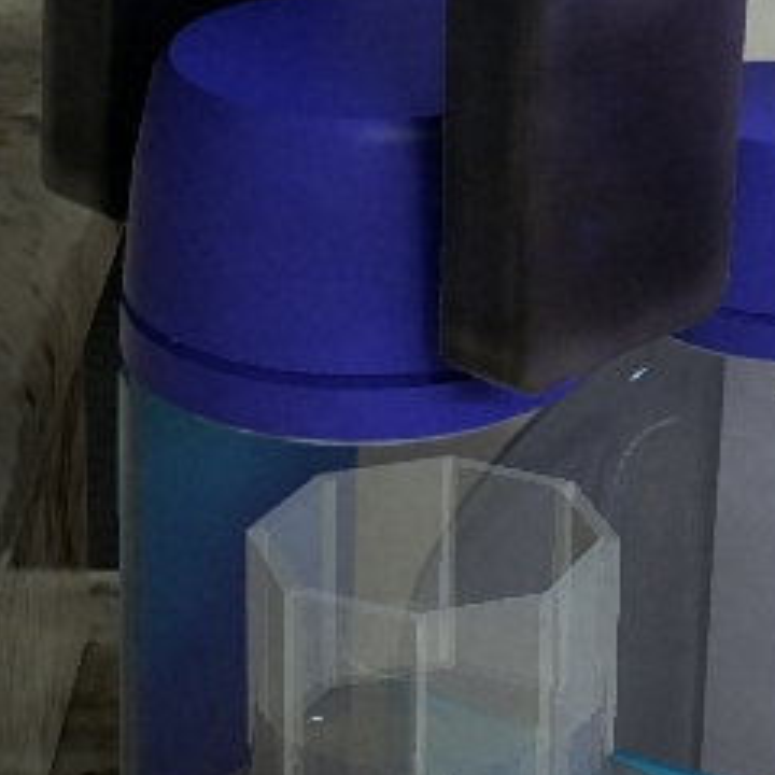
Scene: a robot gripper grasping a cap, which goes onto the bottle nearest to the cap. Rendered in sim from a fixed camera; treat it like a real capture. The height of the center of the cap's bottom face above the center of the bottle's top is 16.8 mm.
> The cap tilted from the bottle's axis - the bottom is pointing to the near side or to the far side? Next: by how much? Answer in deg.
1° to the far side
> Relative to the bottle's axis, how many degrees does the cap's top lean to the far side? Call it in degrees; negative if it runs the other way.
-1
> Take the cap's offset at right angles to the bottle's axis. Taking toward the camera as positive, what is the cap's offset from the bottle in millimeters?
5.7 mm
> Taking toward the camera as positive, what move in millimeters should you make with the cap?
-5.7 mm
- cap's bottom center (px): (363, 350)
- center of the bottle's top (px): (434, 534)
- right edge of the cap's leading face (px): (599, 349)
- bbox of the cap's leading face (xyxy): [120, 258, 598, 454]
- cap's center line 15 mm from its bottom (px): (366, 143)
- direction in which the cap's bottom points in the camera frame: [-0.08, 0.94, 0.34]
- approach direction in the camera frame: [-0.07, 0.95, 0.32]
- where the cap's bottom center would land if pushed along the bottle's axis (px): (362, 572)
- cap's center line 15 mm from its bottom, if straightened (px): (365, 141)
